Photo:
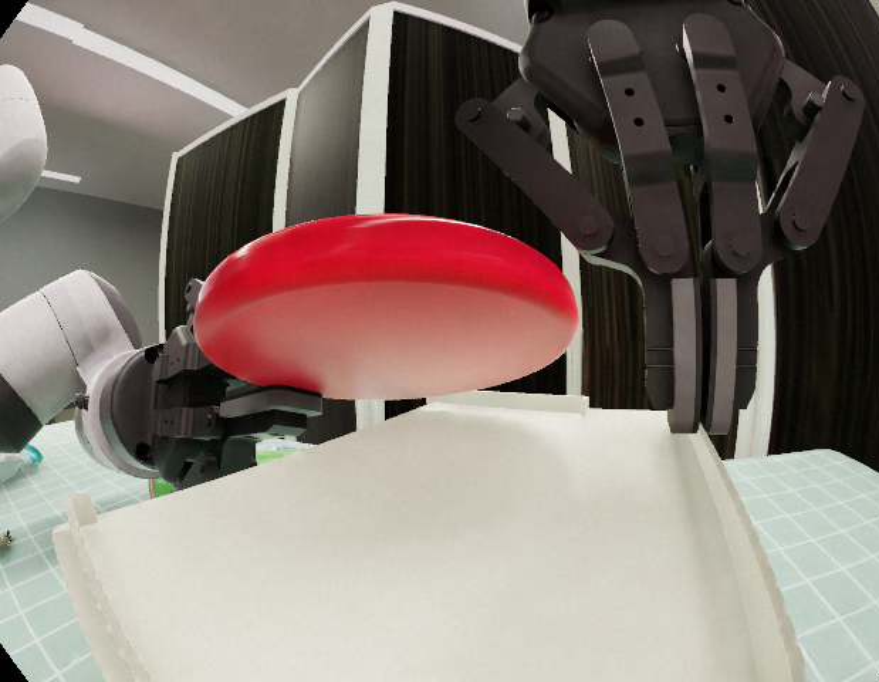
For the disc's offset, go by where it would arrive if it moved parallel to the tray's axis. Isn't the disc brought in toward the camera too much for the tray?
No
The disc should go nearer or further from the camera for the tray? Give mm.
Nearer, 24 mm.
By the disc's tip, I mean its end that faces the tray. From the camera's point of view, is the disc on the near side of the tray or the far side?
The far side.
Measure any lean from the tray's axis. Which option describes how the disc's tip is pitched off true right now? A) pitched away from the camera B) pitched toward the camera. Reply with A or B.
B
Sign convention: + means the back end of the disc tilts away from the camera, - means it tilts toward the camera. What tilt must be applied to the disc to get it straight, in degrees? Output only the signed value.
-22
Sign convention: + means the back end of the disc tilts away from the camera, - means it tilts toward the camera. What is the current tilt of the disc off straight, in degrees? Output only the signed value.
+22
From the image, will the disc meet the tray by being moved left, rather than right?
No
